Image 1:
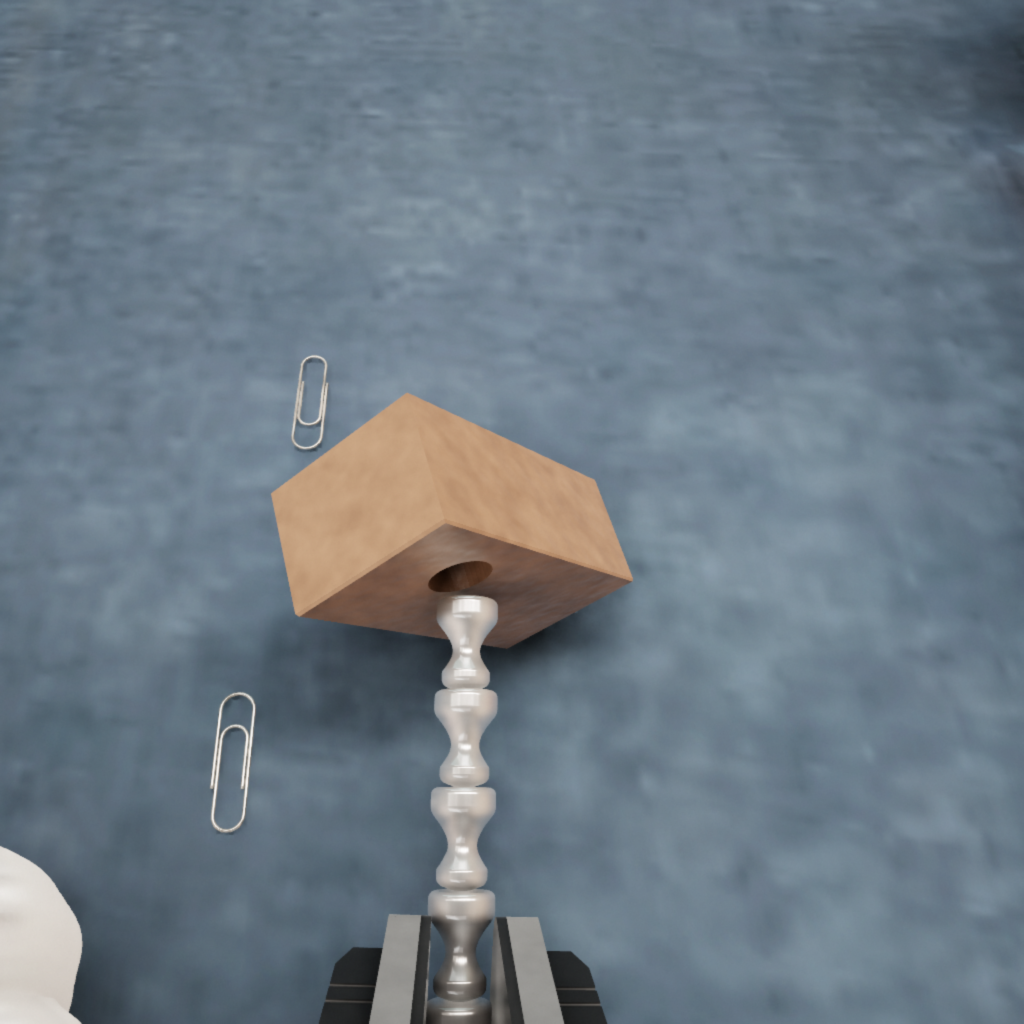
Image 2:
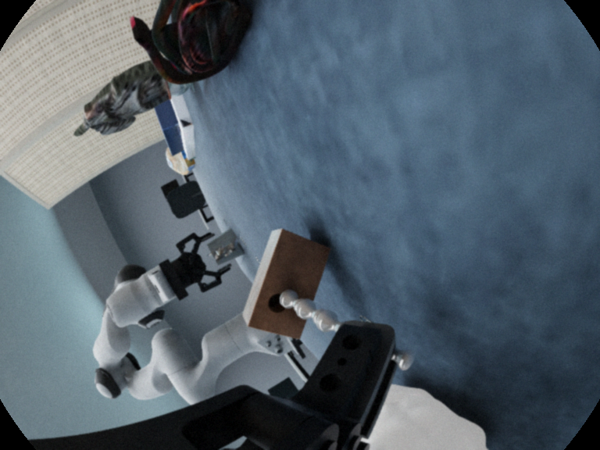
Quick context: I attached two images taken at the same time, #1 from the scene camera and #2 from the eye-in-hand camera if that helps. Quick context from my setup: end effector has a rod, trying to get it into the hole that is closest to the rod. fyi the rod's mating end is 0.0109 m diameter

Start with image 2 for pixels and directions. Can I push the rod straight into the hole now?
No. Swing the rod's back end 16.6° to the left and 9.2° toward the top of the picture, pivoting on its leading end. Shift the rod 0.5 cm to the left and 0.4 cm toward the bottom of the picture. Then slide it straight in.
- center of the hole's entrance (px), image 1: (460, 577)
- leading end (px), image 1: (467, 600)
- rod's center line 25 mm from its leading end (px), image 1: (464, 744)
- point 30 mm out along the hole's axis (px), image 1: (509, 742)
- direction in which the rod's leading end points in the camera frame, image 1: [0.01, -0.95, 0.31]
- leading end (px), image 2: (286, 297)
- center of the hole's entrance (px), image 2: (277, 303)
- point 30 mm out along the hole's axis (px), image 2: (295, 317)
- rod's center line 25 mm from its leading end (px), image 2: (314, 313)
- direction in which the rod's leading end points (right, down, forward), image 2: [-0.60, -0.09, 0.79]
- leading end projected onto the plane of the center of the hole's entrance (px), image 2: (285, 297)
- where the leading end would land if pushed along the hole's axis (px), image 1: (464, 589)
